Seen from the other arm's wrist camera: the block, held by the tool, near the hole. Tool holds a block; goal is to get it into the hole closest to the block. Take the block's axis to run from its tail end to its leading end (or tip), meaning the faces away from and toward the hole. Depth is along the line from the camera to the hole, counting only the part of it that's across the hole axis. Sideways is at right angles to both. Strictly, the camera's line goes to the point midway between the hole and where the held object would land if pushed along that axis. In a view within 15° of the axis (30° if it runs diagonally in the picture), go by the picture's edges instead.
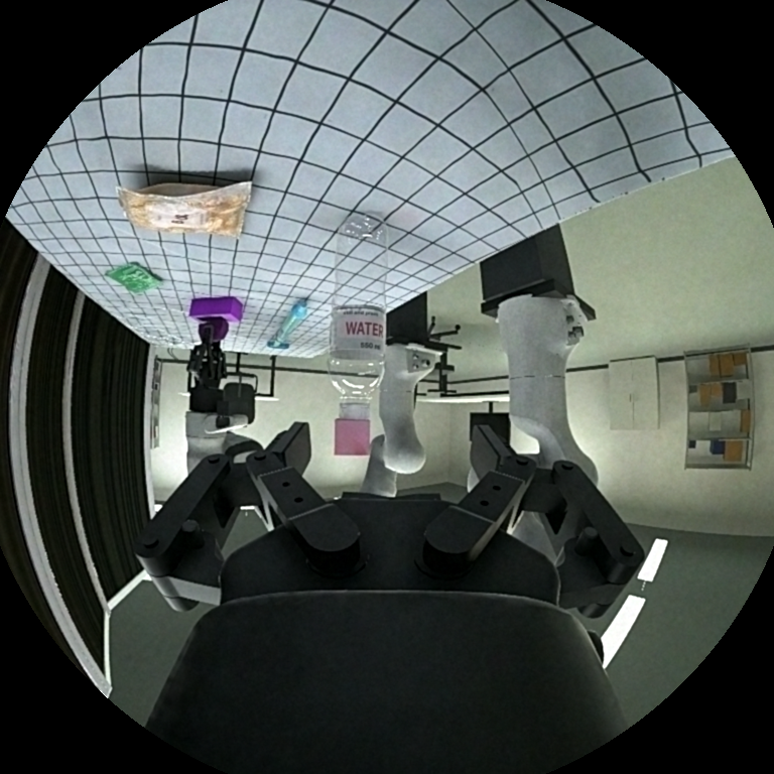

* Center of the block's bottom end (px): [213, 323]
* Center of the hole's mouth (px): [211, 318]
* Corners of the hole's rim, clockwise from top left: [195, 317], [221, 315], [227, 320], [202, 321]
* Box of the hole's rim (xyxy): [195, 315, 227, 321]
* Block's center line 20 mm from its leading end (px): [213, 332]
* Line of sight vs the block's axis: 72°
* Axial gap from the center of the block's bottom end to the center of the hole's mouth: 8 mm
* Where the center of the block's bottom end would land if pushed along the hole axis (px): [214, 319]
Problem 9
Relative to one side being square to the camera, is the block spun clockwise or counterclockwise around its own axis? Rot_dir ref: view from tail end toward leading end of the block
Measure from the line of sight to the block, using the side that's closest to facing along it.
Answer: Counterclockwise
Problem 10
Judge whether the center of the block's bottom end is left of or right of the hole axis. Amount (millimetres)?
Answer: Hard to tell from this view: somewhere between 0 mm and 10 mm right. I'd look again from closer, or from another side.
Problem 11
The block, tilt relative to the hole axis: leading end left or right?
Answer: Left
